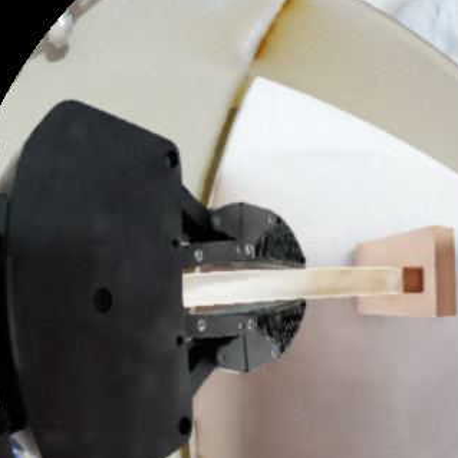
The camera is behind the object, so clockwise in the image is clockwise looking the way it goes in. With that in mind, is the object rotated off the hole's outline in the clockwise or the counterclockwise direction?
It's rotated off in the clockwise direction.
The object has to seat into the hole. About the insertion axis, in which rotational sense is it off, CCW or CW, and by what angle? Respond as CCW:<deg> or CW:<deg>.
CW:7
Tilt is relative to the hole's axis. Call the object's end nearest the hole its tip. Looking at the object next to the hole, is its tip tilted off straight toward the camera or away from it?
Its tip is tilted off toward the camera.
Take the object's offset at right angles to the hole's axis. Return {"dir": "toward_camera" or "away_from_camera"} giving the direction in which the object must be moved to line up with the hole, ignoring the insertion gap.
{"dir": "toward_camera"}
